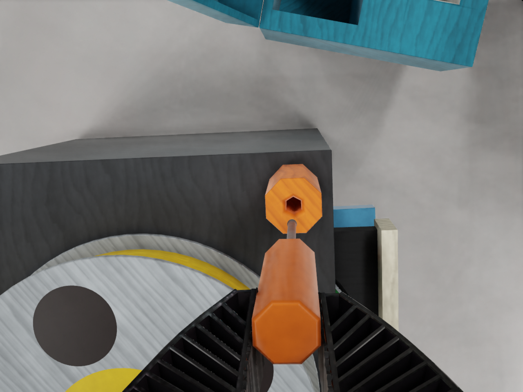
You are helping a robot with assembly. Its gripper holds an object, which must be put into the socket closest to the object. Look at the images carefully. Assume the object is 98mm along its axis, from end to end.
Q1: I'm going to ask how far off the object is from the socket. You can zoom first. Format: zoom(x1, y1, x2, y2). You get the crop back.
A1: zoom(250, 170, 350, 270)
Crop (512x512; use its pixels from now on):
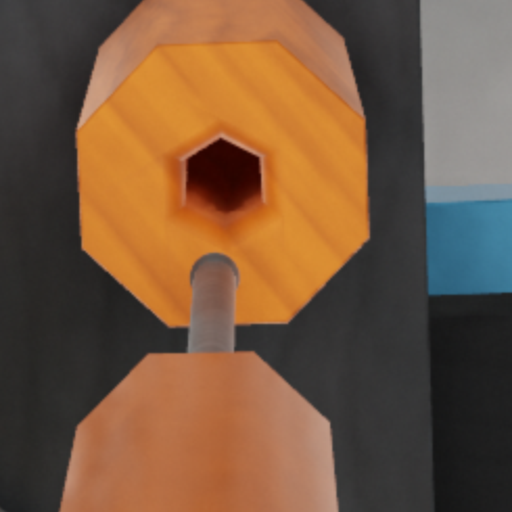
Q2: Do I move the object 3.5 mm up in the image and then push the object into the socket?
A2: Yes. It's already straight, so go ahead.
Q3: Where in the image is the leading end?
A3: (215, 271)
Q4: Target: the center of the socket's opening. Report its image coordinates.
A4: (222, 184)
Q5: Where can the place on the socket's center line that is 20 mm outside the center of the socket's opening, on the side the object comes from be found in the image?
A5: (222, 239)
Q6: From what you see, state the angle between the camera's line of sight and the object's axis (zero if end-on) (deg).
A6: 13.3°
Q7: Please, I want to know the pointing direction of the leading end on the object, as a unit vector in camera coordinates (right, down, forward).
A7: [0.06, -0.19, 0.98]
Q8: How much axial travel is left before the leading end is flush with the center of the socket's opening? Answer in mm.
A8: Unclear from nearly end-on: roughly 0 to 18 mm. A look from the side would help.
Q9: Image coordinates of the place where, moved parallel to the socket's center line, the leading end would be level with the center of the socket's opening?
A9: (215, 229)
